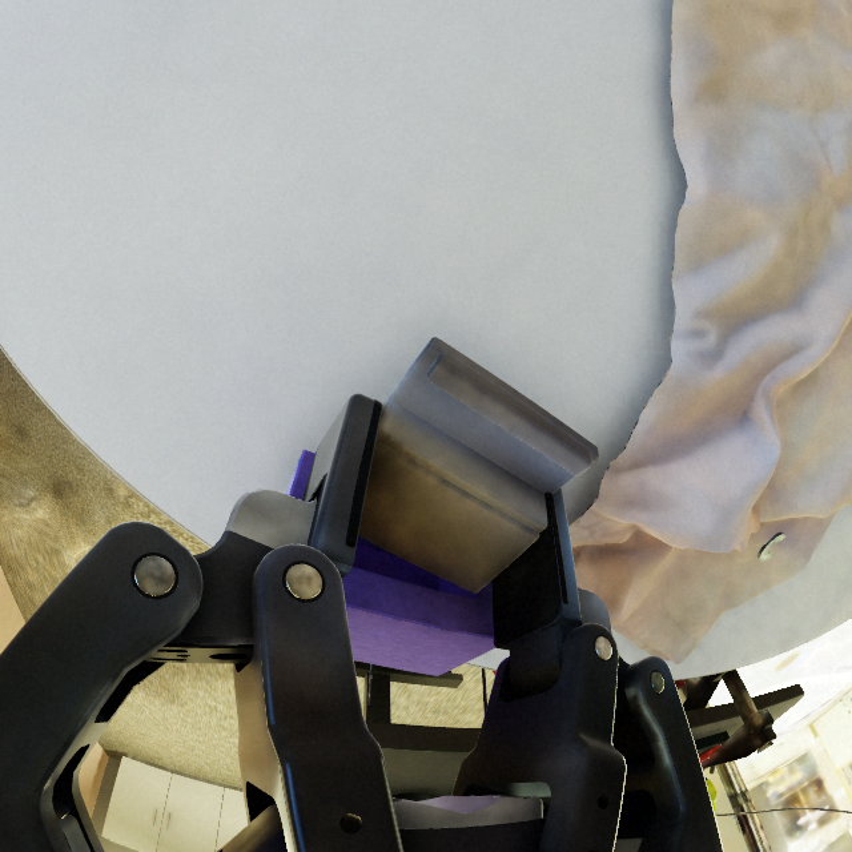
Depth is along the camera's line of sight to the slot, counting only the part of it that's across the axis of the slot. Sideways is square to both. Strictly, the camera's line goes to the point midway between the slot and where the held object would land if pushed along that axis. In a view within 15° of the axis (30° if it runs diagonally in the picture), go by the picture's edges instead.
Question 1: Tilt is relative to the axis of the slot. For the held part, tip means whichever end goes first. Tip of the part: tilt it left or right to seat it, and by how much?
Right by 5°
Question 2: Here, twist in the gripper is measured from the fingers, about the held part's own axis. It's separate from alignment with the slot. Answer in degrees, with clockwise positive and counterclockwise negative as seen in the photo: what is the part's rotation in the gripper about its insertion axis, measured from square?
+9°
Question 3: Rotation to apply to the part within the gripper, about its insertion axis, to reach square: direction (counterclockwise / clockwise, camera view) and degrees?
counterclockwise, 9°
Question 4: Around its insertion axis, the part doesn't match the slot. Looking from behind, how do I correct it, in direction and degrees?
Counter-clockwise by 9°
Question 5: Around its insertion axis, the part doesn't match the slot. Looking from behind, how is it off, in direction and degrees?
Clockwise by 9°
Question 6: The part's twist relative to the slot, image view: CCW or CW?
CW
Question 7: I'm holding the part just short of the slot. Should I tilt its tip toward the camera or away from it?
Toward the camera.
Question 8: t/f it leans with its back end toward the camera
true
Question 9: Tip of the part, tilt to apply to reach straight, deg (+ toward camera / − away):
2°
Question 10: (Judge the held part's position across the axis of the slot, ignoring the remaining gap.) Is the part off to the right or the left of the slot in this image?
The left
